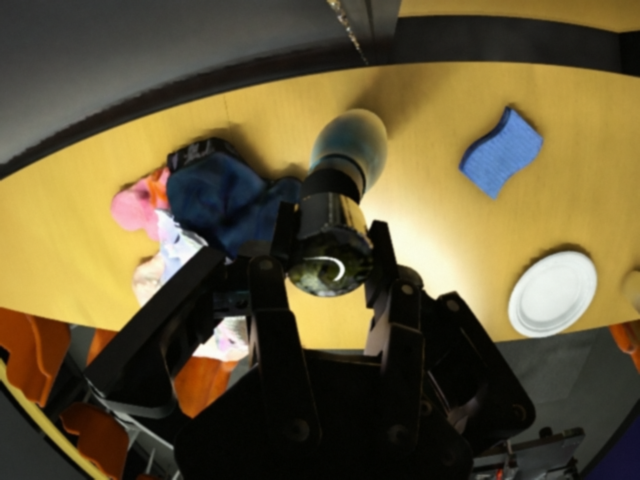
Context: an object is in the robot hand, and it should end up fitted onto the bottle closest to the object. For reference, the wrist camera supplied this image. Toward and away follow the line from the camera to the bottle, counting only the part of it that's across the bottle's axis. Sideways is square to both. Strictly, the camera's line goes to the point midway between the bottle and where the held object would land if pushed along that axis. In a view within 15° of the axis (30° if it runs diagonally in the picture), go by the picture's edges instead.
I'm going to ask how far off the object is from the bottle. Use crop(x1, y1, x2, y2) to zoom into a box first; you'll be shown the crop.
crop(230, 100, 420, 290)
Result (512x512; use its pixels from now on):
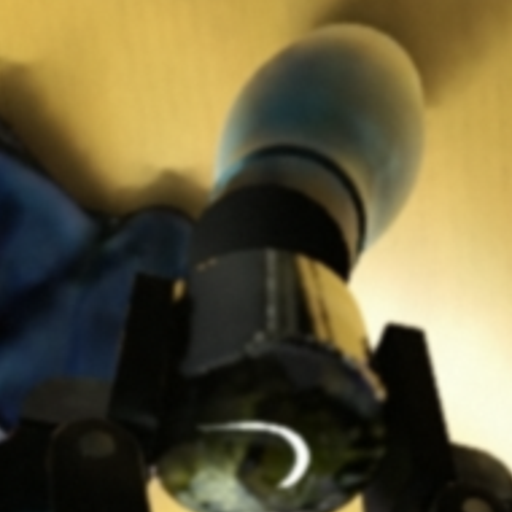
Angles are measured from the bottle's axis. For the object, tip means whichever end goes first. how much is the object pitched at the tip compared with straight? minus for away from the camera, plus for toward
+3°
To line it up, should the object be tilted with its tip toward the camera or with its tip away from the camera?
Tilt it 3° with its tip away from the camera.
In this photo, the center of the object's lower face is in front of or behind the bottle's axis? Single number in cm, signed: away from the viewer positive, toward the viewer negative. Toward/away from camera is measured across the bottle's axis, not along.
0.66
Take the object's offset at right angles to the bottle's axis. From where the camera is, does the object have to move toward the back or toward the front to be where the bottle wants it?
front
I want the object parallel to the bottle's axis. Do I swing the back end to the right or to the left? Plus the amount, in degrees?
15° left
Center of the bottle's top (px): (267, 265)
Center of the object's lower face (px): (258, 344)
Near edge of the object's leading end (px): (300, 253)
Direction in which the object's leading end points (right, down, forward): [-0.05, -0.56, 0.82]
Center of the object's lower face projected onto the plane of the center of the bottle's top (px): (275, 302)
